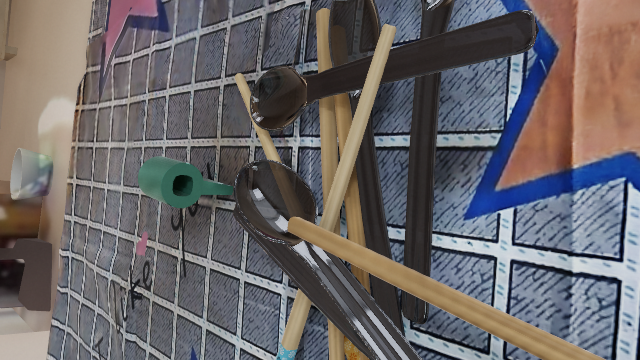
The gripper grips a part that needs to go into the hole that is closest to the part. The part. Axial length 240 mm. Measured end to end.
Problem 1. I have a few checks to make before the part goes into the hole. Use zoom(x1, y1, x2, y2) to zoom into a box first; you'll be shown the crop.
zoom(130, 60, 400, 330)
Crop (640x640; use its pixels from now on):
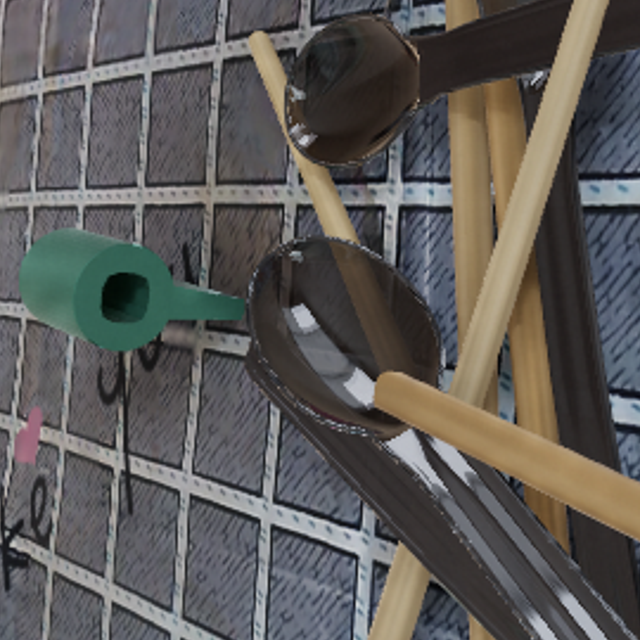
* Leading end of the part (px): [387, 389]
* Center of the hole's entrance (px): [125, 298]
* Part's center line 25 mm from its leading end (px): [464, 427]
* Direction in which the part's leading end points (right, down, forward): [-0.57, -0.20, 0.80]
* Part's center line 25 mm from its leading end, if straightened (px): [470, 418]
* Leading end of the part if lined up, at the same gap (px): [376, 385]
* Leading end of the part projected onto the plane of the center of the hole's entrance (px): [134, 301]
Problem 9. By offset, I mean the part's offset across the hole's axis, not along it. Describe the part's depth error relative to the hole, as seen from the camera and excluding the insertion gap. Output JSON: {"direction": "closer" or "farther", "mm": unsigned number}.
{"direction": "farther", "mm": 2.7}
